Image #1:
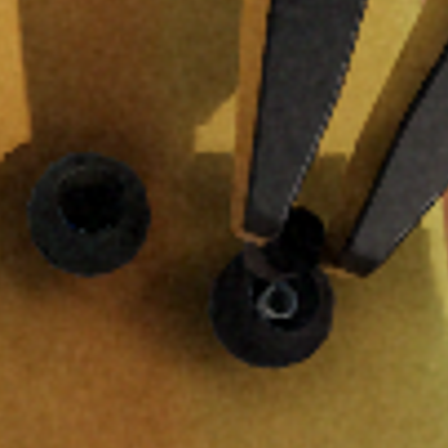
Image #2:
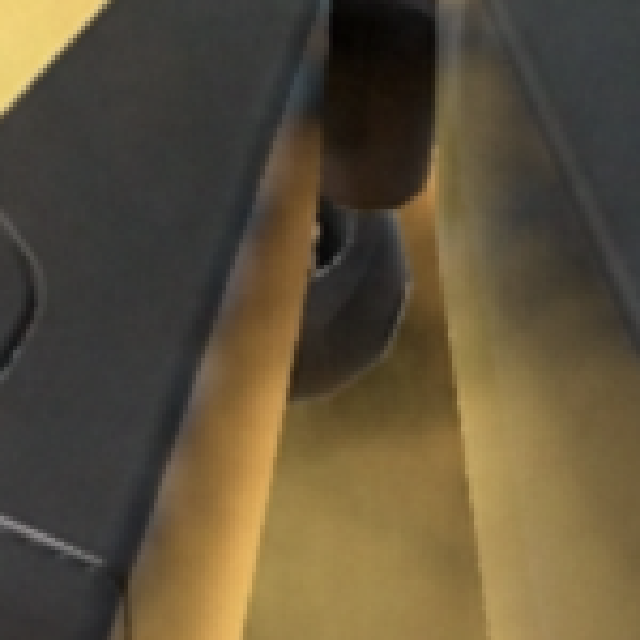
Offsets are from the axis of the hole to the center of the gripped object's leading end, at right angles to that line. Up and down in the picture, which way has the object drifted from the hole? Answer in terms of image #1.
Up

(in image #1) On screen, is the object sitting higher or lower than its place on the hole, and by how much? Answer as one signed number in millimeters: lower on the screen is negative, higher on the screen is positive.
+3.8 mm

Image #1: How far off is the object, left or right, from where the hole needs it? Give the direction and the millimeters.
4.1 mm left

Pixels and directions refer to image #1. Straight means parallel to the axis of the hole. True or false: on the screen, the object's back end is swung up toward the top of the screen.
False

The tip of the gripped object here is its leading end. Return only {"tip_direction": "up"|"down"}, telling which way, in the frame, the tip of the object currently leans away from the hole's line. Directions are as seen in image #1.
{"tip_direction": "up"}

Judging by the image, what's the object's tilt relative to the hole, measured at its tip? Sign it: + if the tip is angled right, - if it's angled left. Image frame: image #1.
4.4°

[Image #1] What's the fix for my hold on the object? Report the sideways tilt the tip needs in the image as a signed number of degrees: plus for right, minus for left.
-4.4°
